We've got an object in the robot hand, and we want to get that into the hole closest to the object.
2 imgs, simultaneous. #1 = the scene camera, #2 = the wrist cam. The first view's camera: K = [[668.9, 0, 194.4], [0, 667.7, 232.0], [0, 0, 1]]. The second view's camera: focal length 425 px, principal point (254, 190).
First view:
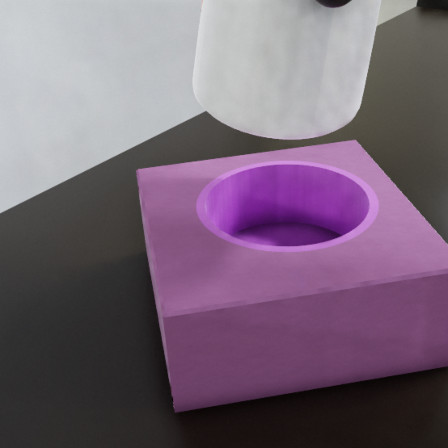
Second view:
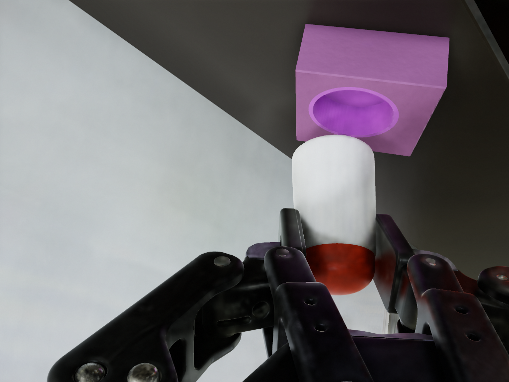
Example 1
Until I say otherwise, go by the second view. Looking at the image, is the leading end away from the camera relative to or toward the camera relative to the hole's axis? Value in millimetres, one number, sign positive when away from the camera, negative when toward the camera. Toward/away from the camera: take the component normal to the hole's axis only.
1
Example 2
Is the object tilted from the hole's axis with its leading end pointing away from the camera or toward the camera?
Away
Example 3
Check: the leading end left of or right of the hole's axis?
Left
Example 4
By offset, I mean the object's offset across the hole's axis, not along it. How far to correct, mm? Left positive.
-6 mm
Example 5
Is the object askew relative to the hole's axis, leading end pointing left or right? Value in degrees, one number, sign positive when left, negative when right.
10
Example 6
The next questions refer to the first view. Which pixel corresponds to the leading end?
(274, 98)
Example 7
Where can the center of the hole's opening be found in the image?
(285, 201)
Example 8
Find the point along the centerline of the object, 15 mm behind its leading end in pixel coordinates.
(286, 29)
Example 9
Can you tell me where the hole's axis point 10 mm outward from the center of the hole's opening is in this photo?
(286, 159)
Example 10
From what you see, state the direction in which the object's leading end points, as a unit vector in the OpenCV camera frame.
[-0.07, 0.75, 0.65]
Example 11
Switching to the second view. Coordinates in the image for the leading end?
(332, 156)
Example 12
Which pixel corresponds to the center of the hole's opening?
(352, 114)
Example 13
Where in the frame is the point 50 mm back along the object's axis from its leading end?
(336, 269)
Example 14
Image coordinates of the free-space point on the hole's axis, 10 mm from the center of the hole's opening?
(349, 133)
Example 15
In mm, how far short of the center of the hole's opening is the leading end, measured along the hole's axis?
22 mm
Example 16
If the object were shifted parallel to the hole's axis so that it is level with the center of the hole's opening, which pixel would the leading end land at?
(339, 113)
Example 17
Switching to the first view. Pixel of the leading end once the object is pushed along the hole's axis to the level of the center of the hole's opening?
(275, 189)
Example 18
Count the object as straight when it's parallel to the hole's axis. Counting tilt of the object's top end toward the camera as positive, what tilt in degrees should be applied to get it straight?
-8°
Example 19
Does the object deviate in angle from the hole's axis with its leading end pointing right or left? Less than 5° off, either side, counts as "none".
Left
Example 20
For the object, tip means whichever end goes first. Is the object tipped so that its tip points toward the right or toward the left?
Its tip points toward the left.
